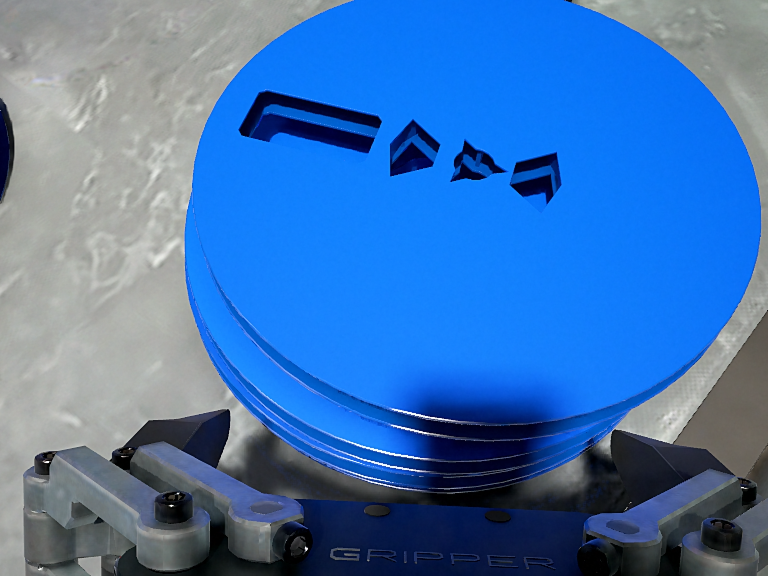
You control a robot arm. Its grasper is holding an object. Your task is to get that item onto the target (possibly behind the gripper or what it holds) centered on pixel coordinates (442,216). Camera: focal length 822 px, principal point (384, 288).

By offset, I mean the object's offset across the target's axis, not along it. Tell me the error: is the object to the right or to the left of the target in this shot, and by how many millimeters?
To the right, 8 millimeters
